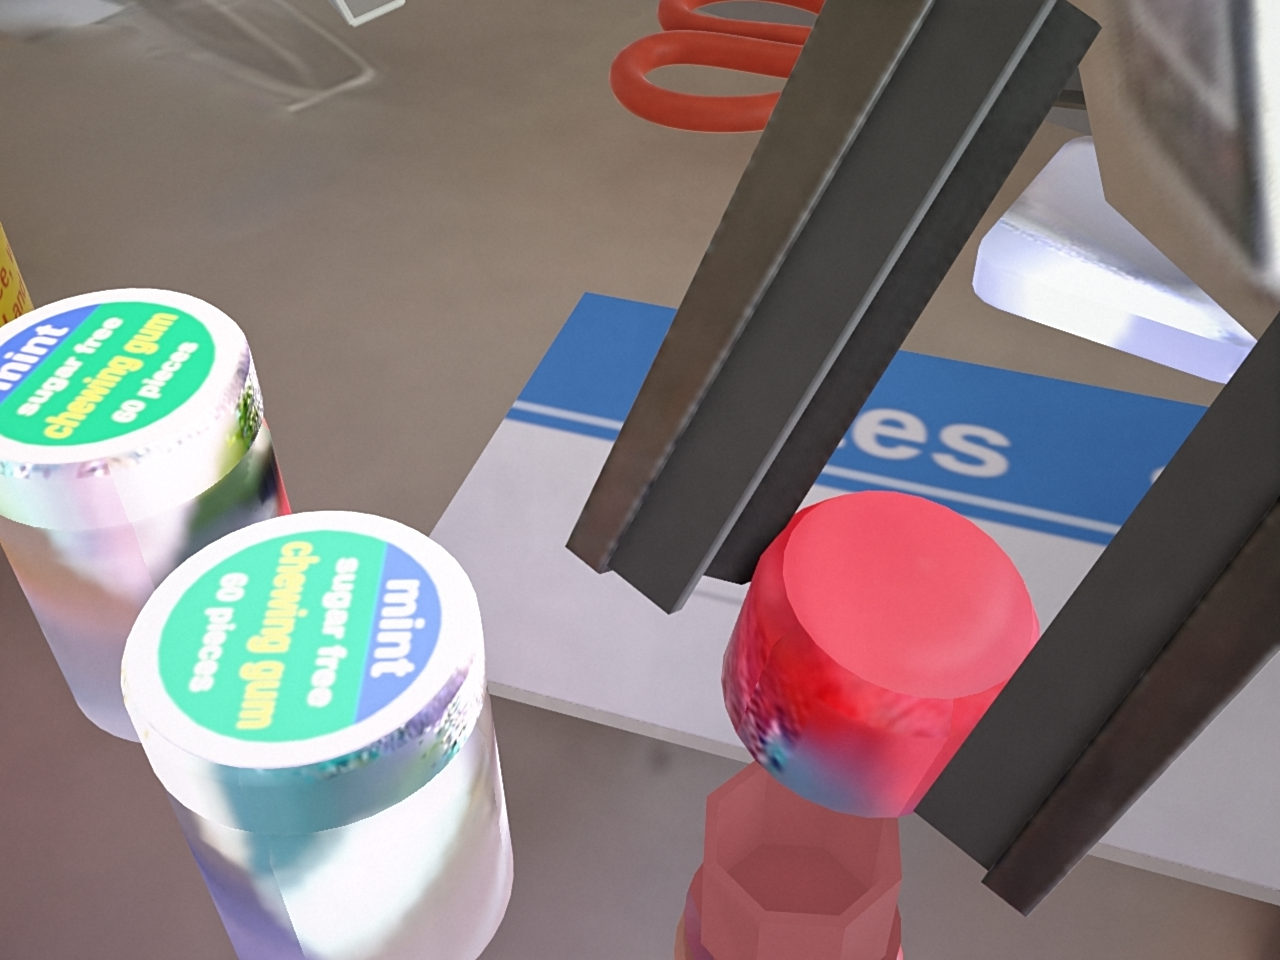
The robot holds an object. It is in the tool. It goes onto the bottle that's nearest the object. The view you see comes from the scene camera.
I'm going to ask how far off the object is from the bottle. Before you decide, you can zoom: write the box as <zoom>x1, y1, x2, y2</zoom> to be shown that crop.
<zoom>580, 370, 1170, 960</zoom>
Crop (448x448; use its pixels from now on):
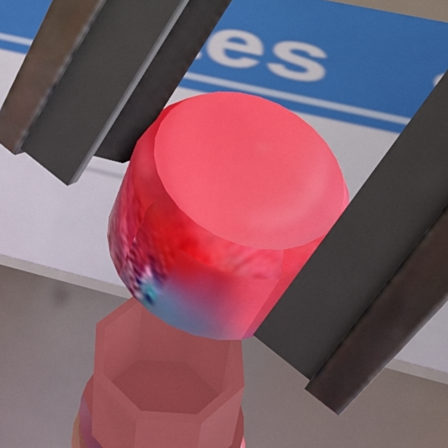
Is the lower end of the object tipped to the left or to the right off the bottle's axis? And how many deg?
left, 11°
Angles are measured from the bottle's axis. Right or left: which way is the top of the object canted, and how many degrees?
Right, 11 degrees
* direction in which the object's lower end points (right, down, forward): [-0.16, 0.66, 0.74]
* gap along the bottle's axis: 18 mm
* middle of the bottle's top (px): (168, 354)
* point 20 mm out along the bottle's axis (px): (178, 272)
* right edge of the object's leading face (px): (306, 275)
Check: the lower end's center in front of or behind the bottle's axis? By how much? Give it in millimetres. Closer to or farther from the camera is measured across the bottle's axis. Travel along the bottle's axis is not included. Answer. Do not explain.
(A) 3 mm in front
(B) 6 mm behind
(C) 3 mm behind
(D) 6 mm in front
B
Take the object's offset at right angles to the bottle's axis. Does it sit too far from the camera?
Yes.
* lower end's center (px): (206, 247)
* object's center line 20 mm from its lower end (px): (250, 163)
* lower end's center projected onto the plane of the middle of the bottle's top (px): (195, 323)
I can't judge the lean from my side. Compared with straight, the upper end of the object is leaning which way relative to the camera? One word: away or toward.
toward
